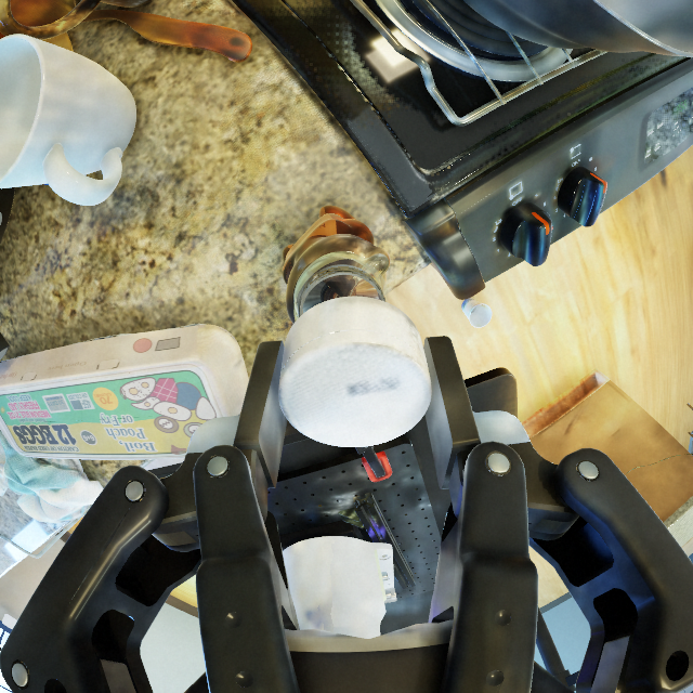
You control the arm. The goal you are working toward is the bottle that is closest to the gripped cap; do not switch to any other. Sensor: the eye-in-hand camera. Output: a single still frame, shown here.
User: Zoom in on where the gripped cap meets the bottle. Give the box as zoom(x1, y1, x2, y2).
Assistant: zoom(190, 210, 430, 450)
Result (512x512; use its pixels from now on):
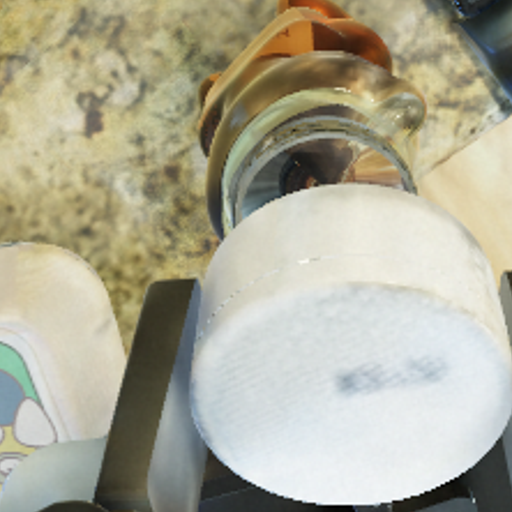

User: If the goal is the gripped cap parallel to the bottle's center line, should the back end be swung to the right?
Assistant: Yes

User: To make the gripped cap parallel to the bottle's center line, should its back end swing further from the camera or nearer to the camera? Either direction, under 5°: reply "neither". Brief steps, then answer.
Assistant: If it were straight, the gripped cap would be seen about 28° from end-on
It's seen about 39° from end-on
Its back end leans 39 - 28 = 11° further from the camera, so its leading end points nearer to the camera
So: Nearer

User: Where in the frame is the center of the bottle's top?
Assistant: (327, 223)

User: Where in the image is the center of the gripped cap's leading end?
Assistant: (349, 311)

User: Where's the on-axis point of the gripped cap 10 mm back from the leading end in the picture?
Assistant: (351, 360)

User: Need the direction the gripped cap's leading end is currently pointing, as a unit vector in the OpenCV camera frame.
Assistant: [-0.01, -0.61, 0.79]

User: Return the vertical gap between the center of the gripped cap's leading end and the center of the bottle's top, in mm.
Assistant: 33.5

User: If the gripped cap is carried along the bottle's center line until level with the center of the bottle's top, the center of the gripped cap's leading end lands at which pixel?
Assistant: (328, 224)

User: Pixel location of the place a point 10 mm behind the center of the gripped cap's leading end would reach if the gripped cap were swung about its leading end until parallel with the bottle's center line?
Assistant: (358, 347)

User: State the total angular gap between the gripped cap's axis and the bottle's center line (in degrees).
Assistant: 13
